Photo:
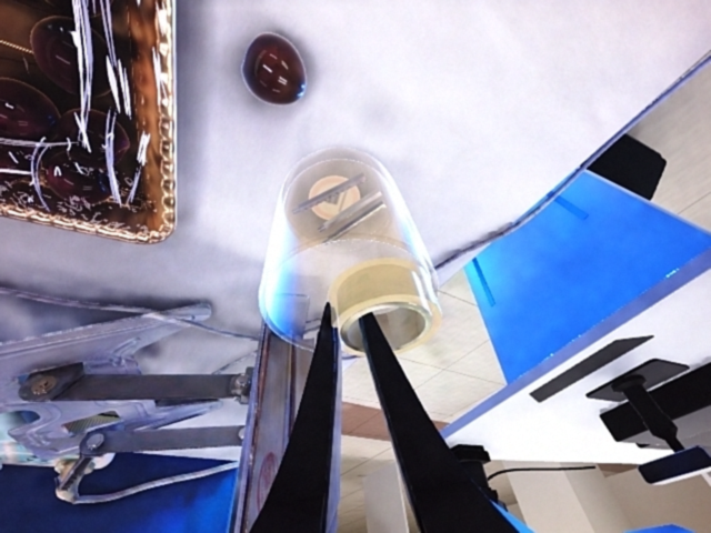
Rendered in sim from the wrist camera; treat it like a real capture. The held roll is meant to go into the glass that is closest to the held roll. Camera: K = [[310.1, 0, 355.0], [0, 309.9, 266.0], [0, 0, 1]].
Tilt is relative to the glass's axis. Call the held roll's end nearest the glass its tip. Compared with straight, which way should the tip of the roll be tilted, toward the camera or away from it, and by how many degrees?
Away from the camera, 3°
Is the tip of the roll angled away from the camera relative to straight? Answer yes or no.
no
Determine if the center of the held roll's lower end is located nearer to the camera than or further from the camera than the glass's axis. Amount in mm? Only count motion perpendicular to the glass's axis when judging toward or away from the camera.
12.5 mm nearer
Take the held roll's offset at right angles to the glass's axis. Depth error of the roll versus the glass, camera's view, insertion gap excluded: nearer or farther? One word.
nearer
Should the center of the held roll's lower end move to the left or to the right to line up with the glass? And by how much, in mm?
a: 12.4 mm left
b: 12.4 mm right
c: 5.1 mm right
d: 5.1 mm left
a
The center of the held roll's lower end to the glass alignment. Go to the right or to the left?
Left
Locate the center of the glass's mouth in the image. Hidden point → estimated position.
[350, 304]
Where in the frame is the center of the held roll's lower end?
[378, 293]
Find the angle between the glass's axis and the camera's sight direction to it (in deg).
50
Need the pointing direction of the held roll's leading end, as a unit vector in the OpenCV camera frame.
[-0.12, -0.72, 0.69]
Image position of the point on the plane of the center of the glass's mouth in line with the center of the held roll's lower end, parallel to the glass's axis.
[376, 281]
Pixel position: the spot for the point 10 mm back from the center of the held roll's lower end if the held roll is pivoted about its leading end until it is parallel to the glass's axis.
[382, 313]
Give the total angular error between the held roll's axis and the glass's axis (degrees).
4
